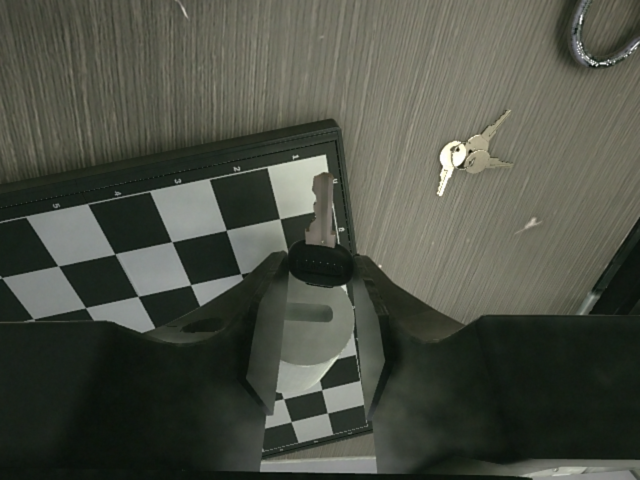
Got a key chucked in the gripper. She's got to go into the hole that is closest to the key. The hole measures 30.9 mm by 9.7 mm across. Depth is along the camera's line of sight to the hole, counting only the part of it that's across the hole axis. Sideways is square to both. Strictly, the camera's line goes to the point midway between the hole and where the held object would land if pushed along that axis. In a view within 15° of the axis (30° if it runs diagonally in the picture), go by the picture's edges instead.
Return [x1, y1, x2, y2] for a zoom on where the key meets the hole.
[190, 100, 440, 350]
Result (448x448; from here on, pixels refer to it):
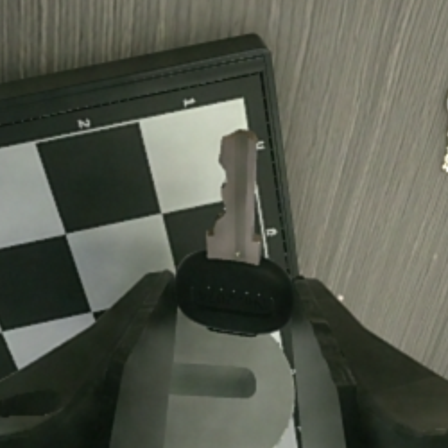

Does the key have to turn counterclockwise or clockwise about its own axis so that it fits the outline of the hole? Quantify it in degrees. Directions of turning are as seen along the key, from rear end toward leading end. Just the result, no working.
12° counterclockwise

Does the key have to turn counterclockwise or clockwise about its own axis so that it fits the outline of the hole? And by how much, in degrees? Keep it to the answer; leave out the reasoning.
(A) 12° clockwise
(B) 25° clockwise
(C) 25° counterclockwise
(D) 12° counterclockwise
D
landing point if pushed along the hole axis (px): (208, 379)
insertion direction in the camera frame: [-0.23, 0.58, 0.78]
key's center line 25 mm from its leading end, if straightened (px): (260, 267)

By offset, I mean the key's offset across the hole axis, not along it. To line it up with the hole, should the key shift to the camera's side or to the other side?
the camera's side

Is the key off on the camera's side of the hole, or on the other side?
the other side

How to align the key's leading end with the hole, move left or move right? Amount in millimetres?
1.6 mm left

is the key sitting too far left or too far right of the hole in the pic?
too far right
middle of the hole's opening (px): (202, 380)
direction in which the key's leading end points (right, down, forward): [0.00, 0.59, 0.81]

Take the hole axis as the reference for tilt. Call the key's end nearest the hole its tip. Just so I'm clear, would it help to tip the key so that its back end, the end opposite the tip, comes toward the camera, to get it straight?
No

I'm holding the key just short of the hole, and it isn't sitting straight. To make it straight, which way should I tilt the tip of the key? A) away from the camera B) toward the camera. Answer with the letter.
B

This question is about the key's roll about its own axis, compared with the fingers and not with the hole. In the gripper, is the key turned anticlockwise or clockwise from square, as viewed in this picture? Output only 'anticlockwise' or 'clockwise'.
clockwise

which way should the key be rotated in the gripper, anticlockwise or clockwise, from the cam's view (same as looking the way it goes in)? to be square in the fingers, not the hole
anticlockwise
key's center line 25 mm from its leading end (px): (234, 267)

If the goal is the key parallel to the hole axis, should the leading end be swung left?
yes

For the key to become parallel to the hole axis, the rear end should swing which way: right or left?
right
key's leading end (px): (233, 325)
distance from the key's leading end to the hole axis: 1.8 mm
